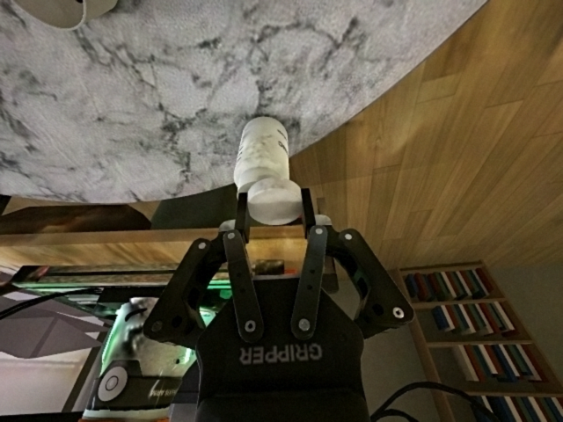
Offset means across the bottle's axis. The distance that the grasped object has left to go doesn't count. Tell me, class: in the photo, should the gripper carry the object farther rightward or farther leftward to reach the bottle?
It should carry it farther leftward.
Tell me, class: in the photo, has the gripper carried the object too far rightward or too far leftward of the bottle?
It has carried it too far rightward.
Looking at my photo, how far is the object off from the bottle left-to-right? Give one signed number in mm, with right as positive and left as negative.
+12.8 mm
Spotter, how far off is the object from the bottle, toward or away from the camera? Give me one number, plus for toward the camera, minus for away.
+4.8 mm
